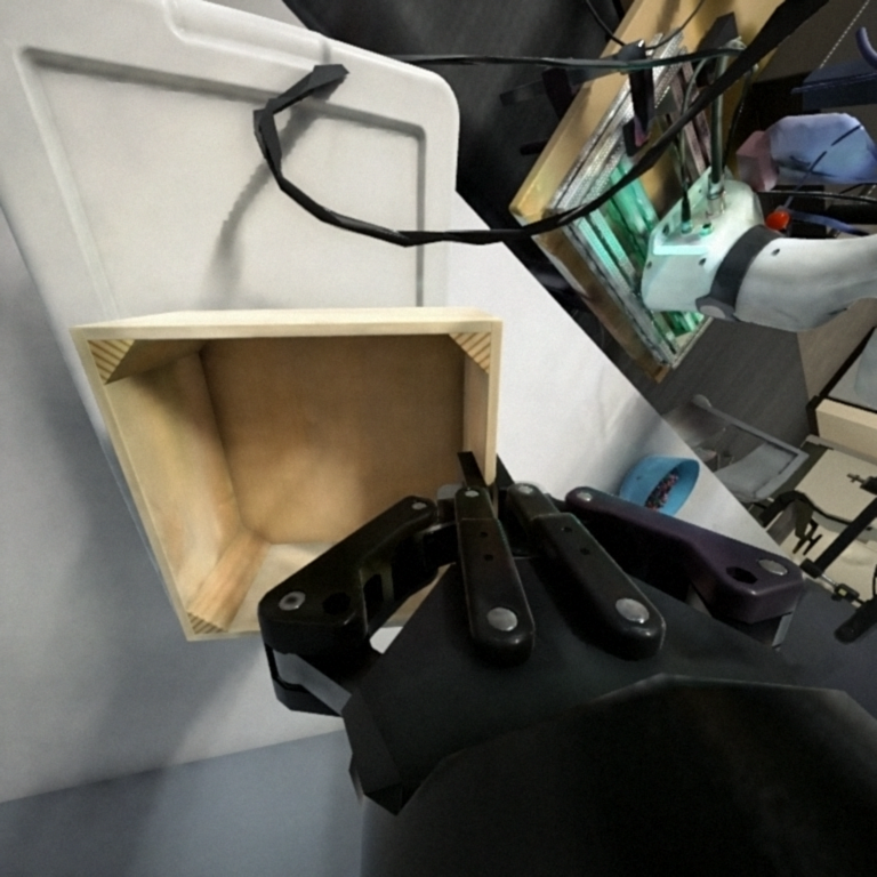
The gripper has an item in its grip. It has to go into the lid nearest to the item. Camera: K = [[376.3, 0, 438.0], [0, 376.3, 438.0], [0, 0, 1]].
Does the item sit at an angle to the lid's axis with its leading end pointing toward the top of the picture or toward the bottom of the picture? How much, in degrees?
Down, 8°
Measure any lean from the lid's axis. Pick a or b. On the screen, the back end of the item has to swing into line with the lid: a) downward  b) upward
a
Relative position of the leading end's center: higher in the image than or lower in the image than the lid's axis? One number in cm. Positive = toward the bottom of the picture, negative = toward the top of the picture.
0.36
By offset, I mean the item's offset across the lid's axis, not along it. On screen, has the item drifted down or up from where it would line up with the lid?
Down
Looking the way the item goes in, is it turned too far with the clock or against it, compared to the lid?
Against it
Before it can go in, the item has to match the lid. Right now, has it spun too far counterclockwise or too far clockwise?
counterclockwise
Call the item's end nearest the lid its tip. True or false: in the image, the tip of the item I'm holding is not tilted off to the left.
True
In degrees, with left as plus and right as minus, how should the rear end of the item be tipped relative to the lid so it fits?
-25°
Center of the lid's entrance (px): (304, 399)
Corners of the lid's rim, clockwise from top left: (8, 41), (430, 128), (414, 533), (208, 602)
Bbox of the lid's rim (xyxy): [8, 41, 430, 602]
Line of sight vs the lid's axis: 25°
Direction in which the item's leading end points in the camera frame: [-0.07, -0.39, 0.92]
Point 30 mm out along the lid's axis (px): (315, 419)
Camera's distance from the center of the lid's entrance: 24.8 cm
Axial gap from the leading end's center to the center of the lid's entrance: 5.53 cm
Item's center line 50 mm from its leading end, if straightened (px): (381, 495)
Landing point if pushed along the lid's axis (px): (319, 401)
